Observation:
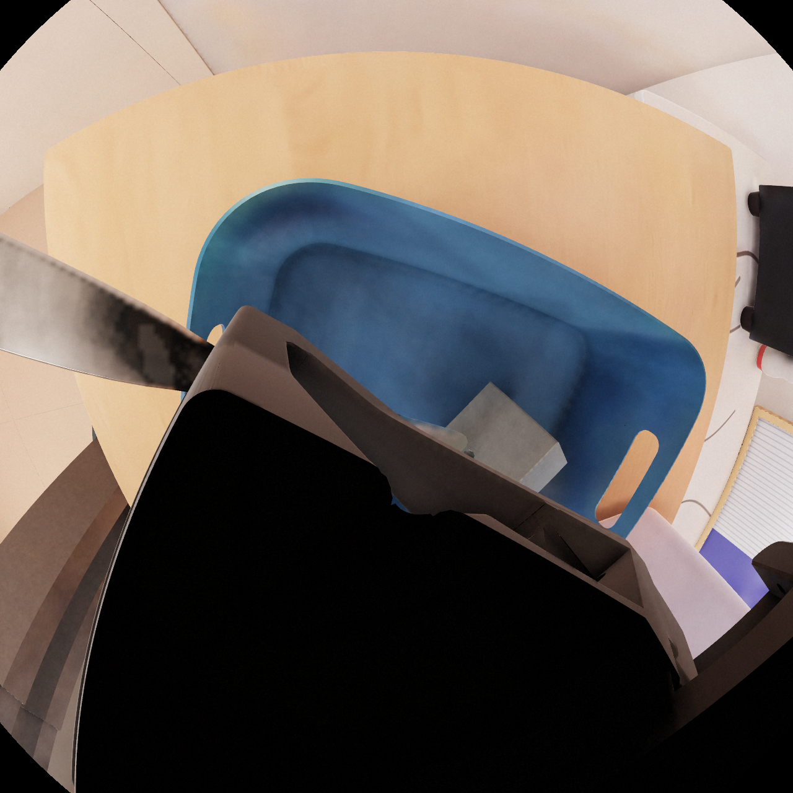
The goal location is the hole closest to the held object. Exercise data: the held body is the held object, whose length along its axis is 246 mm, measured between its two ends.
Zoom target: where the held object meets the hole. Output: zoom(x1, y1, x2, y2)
zoom(410, 400, 510, 500)
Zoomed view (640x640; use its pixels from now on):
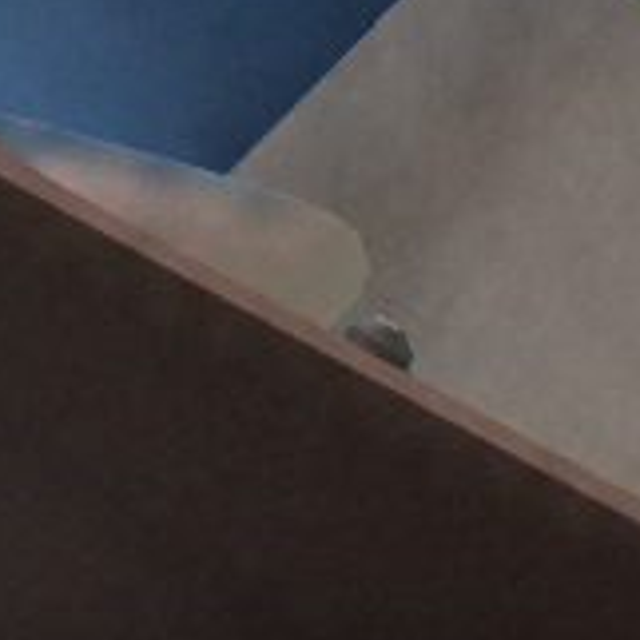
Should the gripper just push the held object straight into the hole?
Not yet. Swing the held object's tail end 9 deg toward the top of the picture, pivoting on its leading end. Shift the held object 0.44 cm to the left and 0.35 cm toward the bottom of the picture. Then slide it straight in.
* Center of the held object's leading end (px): (319, 314)
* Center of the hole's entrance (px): (321, 408)
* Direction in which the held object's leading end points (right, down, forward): [0.53, 0.24, 0.82]
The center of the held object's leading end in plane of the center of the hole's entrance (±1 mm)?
No
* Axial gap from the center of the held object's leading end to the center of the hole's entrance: 1.06 cm
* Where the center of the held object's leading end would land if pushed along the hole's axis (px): (373, 352)
